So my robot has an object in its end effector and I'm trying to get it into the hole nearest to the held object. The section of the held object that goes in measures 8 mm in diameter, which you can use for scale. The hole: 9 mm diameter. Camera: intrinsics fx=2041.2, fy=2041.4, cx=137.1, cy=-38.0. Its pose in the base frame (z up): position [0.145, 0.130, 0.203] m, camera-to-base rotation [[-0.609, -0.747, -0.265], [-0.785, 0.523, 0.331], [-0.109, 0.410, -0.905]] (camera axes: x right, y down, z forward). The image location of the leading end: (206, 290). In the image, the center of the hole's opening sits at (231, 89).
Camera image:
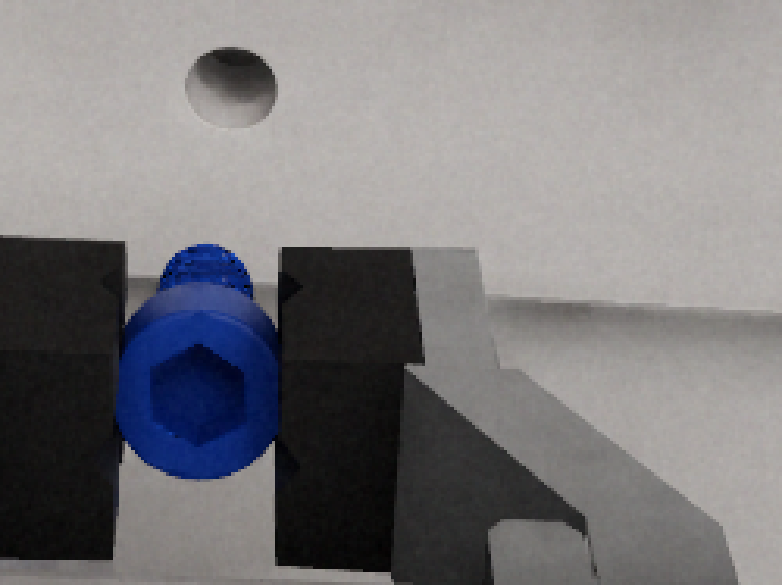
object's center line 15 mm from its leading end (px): (202, 342)
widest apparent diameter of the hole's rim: 91 px
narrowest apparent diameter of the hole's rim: 80 px
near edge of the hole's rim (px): (236, 49)
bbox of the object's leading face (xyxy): [157, 243, 254, 337]
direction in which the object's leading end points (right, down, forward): [0.05, -0.11, 0.99]
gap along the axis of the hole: 33 mm
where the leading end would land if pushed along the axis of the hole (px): (232, 105)
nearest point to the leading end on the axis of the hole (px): (204, 273)

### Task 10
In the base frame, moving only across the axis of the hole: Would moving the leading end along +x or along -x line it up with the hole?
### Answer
+x

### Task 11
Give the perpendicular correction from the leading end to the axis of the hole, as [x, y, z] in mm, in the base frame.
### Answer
[1.4, -0.9, 0.0]

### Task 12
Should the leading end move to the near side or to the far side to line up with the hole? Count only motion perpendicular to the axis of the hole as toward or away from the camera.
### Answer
near side

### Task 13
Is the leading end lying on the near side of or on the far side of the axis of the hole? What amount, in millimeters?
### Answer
2 mm to the far side

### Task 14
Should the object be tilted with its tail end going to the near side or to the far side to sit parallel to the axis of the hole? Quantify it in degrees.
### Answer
18° to the far side

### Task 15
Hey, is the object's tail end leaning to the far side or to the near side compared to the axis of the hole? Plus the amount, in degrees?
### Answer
18° to the near side
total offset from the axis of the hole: 2 mm
